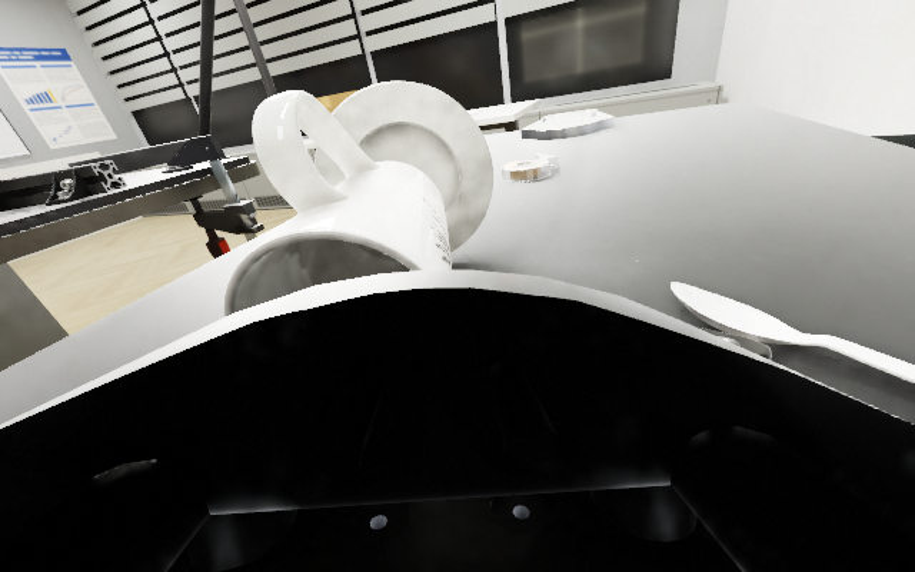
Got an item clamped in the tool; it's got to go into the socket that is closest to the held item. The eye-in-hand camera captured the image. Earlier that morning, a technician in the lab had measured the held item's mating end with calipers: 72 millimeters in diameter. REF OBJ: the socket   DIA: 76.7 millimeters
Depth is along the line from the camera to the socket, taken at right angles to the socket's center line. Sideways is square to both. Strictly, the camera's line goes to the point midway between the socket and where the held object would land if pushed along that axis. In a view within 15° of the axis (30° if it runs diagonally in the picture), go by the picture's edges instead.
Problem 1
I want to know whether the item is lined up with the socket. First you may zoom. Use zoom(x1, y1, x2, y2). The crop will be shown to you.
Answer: zoom(250, 100, 500, 350)
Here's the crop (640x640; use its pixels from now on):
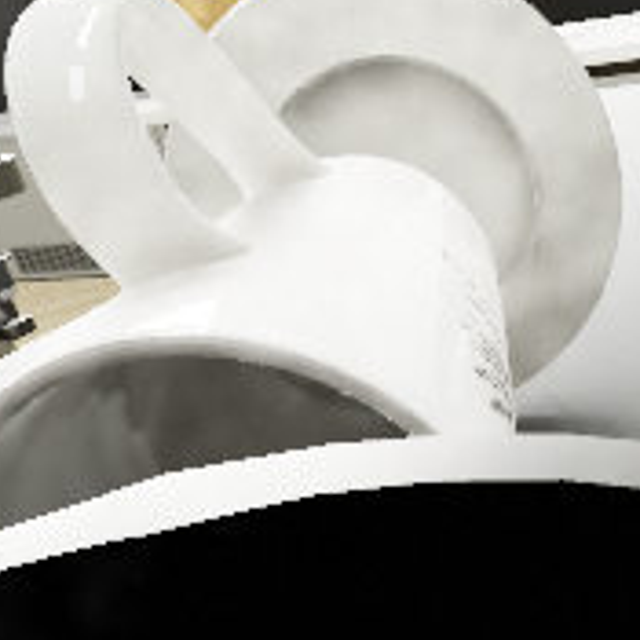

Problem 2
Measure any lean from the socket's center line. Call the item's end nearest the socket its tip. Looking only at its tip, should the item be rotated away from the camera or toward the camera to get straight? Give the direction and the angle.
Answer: Away from the camera, 4°

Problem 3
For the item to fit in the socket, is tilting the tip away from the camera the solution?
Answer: Yes

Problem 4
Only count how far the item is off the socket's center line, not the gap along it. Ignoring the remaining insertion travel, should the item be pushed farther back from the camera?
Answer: No.

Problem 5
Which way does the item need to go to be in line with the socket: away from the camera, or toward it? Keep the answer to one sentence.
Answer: It needs to go toward the camera.

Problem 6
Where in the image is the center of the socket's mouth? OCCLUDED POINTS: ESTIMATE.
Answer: (396, 212)

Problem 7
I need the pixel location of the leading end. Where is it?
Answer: (367, 289)

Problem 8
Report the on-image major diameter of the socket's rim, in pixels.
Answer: 298 px

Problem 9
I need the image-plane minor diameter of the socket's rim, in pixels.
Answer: 280 px

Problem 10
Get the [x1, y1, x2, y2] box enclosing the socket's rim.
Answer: [251, 55, 538, 346]

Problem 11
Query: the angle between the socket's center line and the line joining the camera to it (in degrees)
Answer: 14°

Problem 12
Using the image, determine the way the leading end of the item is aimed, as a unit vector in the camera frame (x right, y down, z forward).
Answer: [0.00, -0.53, 0.85]

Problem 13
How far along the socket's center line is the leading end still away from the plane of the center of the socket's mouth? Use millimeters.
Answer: Unclear from nearly end-on: about 0 to 18 mm. A look from the side would help.

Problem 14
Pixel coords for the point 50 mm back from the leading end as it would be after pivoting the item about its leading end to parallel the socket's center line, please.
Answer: (339, 360)

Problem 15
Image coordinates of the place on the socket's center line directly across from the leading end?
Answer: (391, 224)

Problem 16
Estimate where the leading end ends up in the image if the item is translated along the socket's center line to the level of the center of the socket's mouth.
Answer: (373, 274)

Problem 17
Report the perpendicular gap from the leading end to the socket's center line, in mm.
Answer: 18.5 mm
